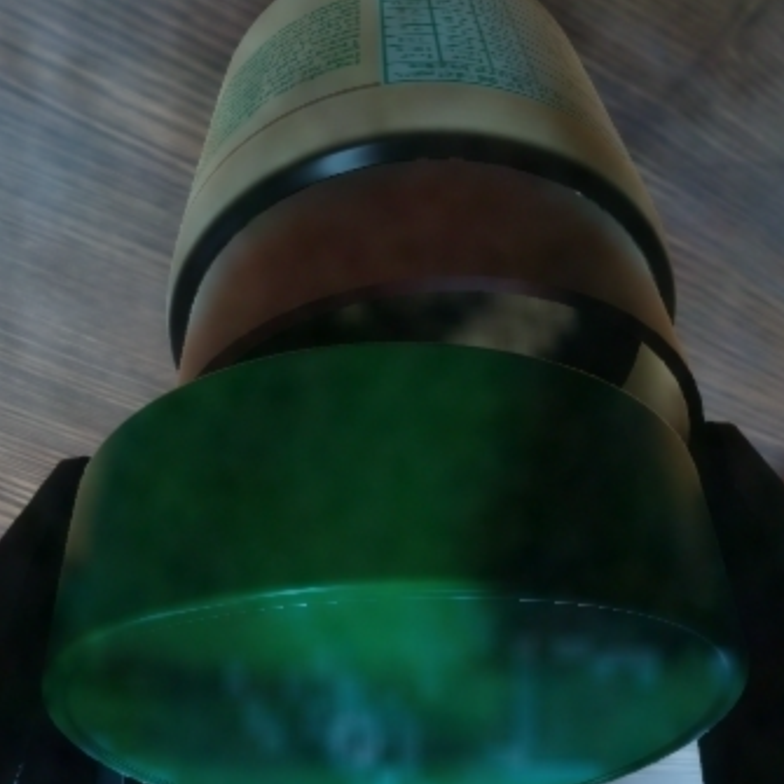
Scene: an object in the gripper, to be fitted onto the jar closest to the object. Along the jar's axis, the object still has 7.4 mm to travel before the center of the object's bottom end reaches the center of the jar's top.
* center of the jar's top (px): (438, 486)
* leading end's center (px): (390, 561)
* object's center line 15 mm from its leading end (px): (396, 691)
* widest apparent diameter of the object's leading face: 622 px
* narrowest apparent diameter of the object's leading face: 336 px
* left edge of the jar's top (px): (169, 498)
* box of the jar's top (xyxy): [161, 276, 703, 611]
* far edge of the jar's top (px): (442, 611)
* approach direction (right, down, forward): [-0.07, -0.60, 0.80]
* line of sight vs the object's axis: 59°
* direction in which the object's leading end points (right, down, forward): [-0.06, -0.61, 0.79]
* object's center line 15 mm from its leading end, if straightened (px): (397, 690)
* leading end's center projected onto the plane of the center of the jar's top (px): (387, 505)
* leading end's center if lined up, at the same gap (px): (443, 542)
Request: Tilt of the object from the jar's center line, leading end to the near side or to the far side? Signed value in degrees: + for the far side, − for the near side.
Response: 0
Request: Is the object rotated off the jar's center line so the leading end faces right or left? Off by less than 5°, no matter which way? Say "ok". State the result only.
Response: ok
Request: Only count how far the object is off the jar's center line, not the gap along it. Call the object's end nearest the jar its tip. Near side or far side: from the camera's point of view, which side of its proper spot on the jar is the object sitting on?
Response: Far side
